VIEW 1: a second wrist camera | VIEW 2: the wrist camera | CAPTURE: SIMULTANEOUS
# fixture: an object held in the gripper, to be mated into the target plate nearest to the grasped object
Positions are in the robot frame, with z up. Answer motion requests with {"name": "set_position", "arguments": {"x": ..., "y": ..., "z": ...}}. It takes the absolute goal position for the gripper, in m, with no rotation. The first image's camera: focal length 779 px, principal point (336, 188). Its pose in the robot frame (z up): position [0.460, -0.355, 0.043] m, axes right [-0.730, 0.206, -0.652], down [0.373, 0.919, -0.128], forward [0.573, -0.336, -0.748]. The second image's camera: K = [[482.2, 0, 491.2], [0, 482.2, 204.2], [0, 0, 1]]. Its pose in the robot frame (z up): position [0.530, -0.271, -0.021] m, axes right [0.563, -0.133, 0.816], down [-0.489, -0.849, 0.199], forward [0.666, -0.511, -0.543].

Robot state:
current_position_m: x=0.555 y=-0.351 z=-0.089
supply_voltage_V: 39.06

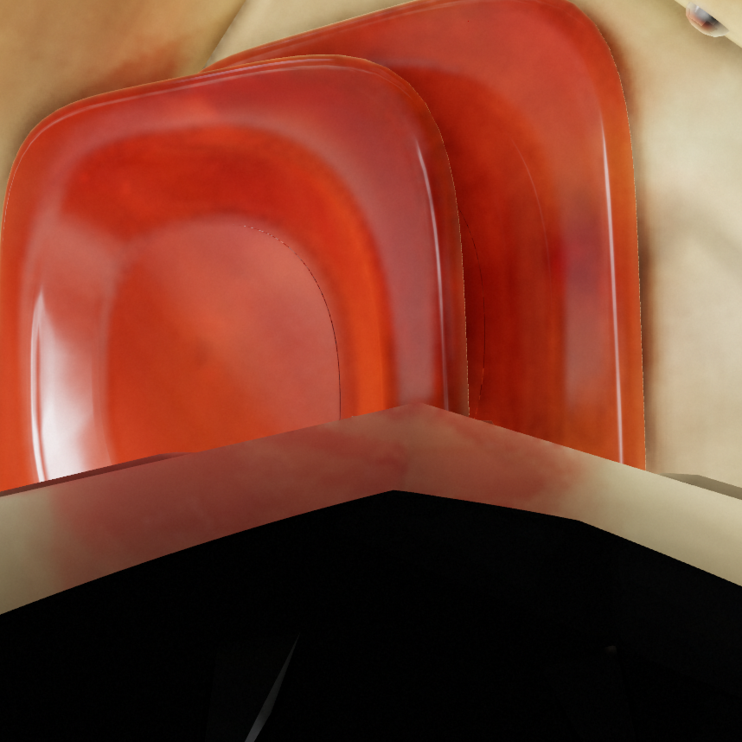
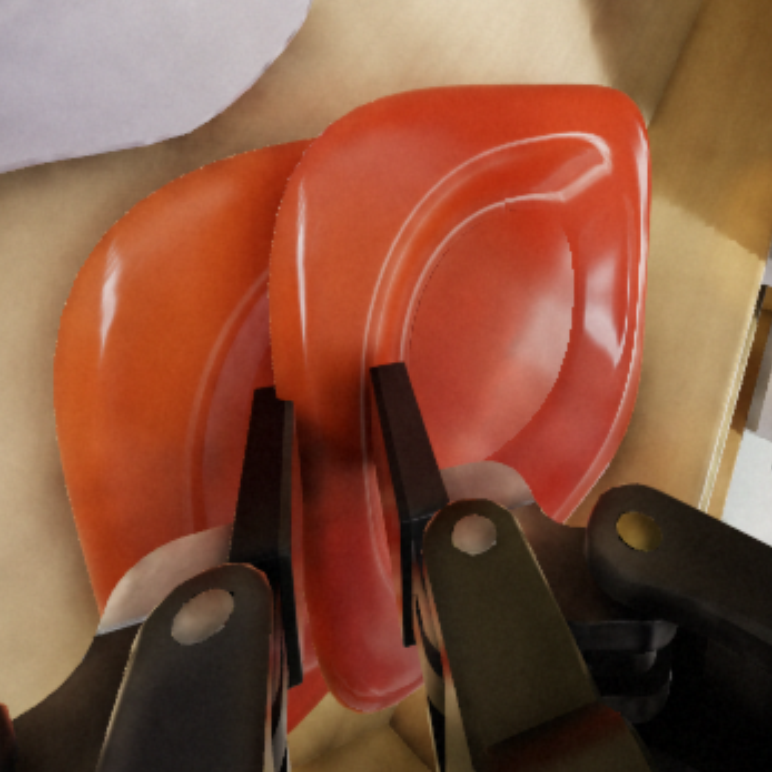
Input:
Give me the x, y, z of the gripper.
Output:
x=0.555 y=-0.351 z=-0.089

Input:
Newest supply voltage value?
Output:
39.06 V

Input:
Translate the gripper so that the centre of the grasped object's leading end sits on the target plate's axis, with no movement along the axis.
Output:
{"name": "set_position", "arguments": {"x": 0.530, "y": -0.358, "z": -0.089}}
